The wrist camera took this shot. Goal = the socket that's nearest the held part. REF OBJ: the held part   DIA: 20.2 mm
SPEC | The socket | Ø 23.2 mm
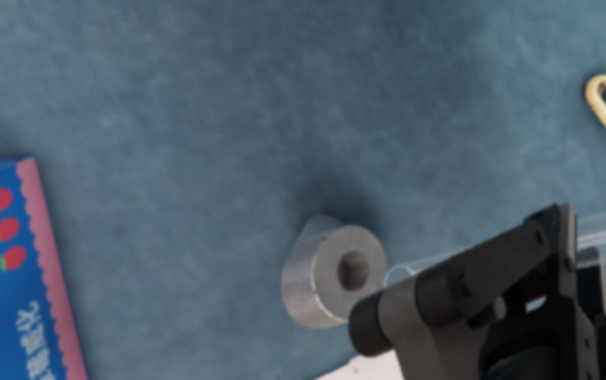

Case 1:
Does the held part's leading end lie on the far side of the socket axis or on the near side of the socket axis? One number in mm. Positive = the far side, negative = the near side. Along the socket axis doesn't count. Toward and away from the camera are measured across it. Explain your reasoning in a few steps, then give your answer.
Leading end at (399,283), socket at (353,270)
Gap along the axis ≈ 33.0 mm
Pushed straight in, it lands at (355,294)
Its miss has a component of 1.0 px to the near side
Scale that way ≈ 1.41 px/mm
Offset = 1.0 / 1.41 = 0.7 mm
Answer: -0.7

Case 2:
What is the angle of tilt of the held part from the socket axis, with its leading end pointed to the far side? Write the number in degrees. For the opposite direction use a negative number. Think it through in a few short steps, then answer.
Leading end at (399,283)
50 mm back along its center line: (462,269)
If it were straight, that would be at (473,264)
The difference has a component of 9.9 px to the near side
At about 1.13 px/mm, that's 9.9 / 1.13 = 8.8 mm
Its back end leans asin(8.8 / 50) = 10° that way, so its leading end points to the far side
Answer: 10

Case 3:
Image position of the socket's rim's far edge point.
(368,267)

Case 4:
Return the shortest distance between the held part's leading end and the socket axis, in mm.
13.6 mm
